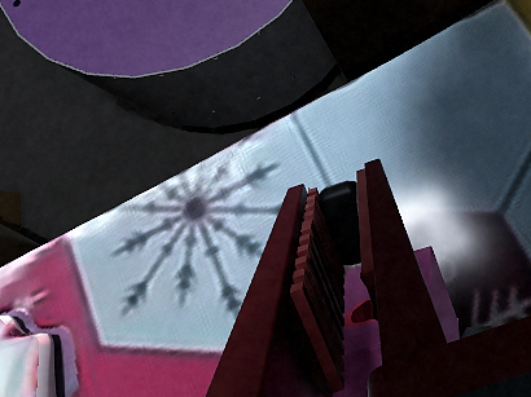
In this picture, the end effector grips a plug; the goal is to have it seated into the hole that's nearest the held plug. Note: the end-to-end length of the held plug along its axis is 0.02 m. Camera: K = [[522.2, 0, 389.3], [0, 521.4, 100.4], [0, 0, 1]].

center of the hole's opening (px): [379, 306]
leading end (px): [363, 260]
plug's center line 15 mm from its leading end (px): [342, 203]
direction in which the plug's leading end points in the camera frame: [0.31, 0.93, 0.20]
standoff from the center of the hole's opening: 13.9 mm
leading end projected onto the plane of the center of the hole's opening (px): [382, 313]
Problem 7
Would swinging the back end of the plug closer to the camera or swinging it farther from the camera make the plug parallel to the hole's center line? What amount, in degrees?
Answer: farther, 7°
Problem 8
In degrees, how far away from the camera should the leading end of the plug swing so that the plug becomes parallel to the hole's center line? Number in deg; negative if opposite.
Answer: -7
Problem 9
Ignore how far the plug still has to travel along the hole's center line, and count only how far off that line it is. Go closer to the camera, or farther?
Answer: Farther.
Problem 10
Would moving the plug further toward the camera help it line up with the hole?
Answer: No
